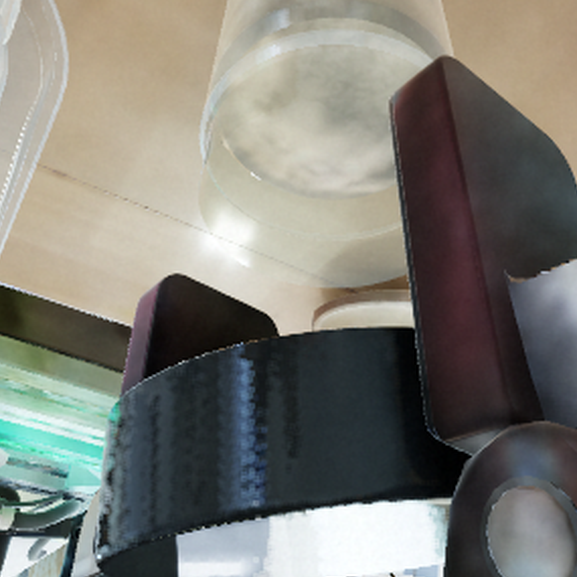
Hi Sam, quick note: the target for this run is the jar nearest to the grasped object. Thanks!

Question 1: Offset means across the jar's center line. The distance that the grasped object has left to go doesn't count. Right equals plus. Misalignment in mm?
-1 mm

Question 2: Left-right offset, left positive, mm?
1 mm

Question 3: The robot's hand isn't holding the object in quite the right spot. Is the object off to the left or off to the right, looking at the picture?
It's off to the left.

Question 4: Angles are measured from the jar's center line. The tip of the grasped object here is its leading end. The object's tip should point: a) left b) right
b

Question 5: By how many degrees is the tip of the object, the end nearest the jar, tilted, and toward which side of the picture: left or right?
7° to the left

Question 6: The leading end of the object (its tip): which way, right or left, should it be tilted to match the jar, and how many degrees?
Right, 7°

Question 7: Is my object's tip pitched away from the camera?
No.

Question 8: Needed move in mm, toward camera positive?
-3 mm
